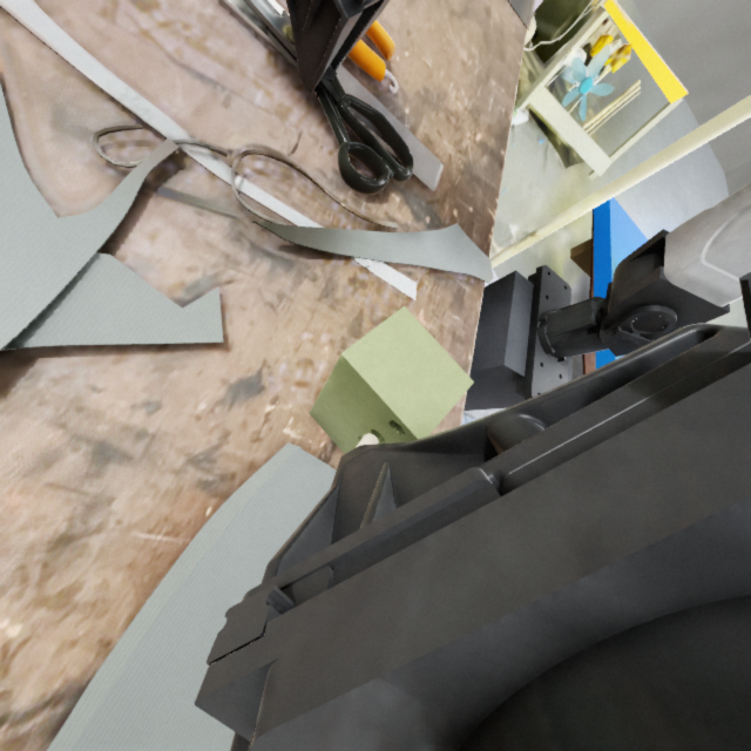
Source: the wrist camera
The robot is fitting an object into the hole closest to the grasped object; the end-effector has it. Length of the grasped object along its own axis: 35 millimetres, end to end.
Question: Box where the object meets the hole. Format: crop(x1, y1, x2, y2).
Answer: crop(310, 380, 430, 500)
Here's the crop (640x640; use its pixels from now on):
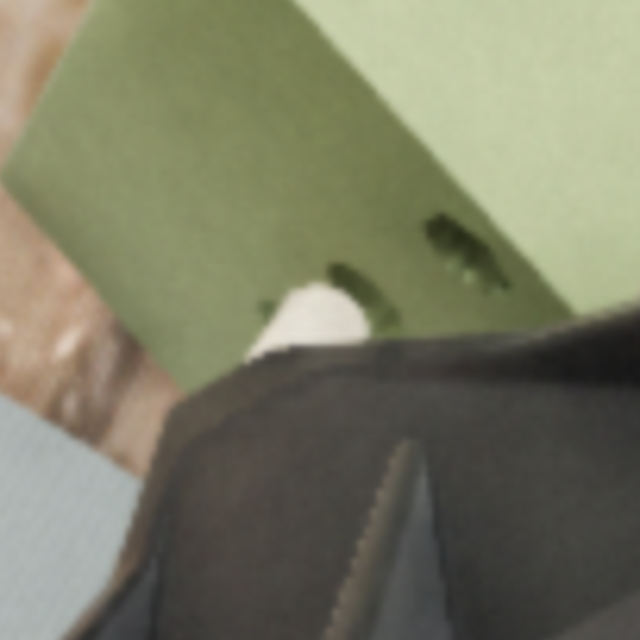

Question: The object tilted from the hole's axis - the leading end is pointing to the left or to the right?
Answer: Left

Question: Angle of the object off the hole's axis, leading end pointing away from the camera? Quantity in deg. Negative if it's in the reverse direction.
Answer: 19

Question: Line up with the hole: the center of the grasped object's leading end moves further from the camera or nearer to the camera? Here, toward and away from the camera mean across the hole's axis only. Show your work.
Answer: Leading end at [334, 308], hole at [365, 300]
Gap along the axis ≈ 1.4 mm
Pushed straight in, it lands at [344, 298]
Its miss has a component of 14.0 px further from the camera
Scale that way ≈ 3.65 px/mm
Offset = 14.0 / 3.65 = 3.8 mm
Answer: Nearer

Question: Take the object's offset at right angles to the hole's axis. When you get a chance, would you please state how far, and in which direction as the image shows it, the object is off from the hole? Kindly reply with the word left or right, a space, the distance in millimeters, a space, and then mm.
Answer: left 1.5 mm

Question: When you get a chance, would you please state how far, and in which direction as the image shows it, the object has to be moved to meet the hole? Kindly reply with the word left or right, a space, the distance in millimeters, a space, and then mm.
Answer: right 1.5 mm

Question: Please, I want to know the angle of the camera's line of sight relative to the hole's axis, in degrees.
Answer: 70

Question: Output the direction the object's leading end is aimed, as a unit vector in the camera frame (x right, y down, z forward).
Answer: [0.43, -0.51, 0.75]

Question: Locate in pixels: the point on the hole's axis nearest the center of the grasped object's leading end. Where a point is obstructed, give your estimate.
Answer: [355, 310]

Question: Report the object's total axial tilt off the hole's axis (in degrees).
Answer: 21
